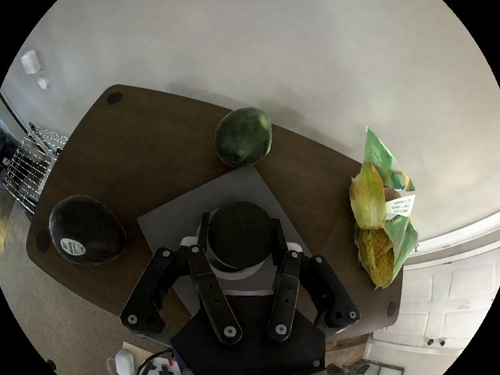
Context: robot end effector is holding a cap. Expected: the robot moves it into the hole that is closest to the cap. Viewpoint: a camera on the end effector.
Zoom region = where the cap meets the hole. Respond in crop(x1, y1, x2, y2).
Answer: crop(170, 150, 310, 290)
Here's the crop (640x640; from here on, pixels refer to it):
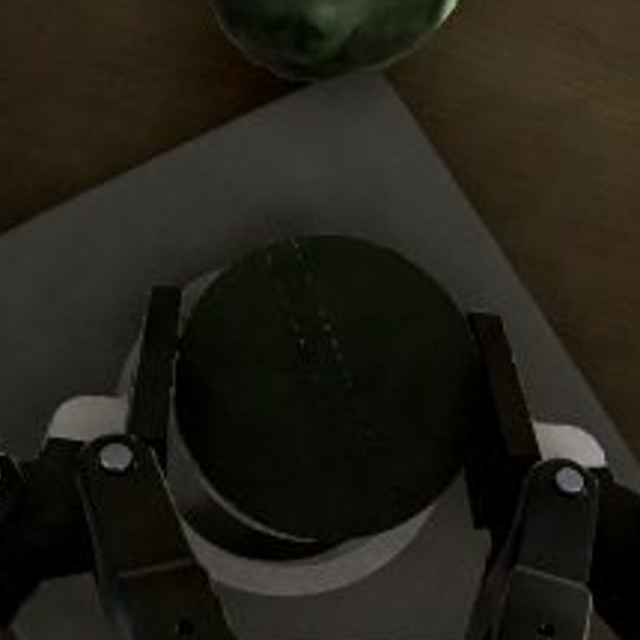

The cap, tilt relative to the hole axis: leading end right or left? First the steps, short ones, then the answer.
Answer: Leading end at (315, 402)
20 mm back along its center line: (330, 384)
If it were straight, that would be at (340, 390)
The difference has a component of 9.8 px left
At about 5.55 px/mm, that's 9.8 / 5.55 = 1.8 mm
Its rear end leans asin(1.8 / 20) = 5° that way, so its leading end points right
Answer: Right

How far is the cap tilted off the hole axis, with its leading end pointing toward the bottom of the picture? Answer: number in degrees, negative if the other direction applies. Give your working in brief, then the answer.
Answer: Leading end at (315, 402)
20 mm back along its center line: (330, 384)
If it were straight, that would be at (340, 390)
The difference has a component of 5.8 px toward the top of the picture
At about 5.61 px/mm, that's 5.8 / 5.61 = 1.0 mm
Its rear end leans asin(1.0 / 20) = 3° that way, so its leading end points toward the bottom of the picture
Answer: 3

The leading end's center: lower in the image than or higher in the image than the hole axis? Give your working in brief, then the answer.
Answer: Leading end at (315, 402), hole at (289, 424)
Gap along the axis ≈ 5.5 mm
Pushed straight in, it lands at (309, 405)
Its miss has a component of 20.3 px toward the top of the picture
Scale that way ≈ 4.86 px/mm
Offset = 20.3 / 4.86 = 4.2 mm
Answer: Higher
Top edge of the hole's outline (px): (292, 286)
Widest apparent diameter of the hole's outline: 284 px
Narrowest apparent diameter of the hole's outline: 275 px
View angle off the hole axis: 12°
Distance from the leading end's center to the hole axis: 5.9 mm
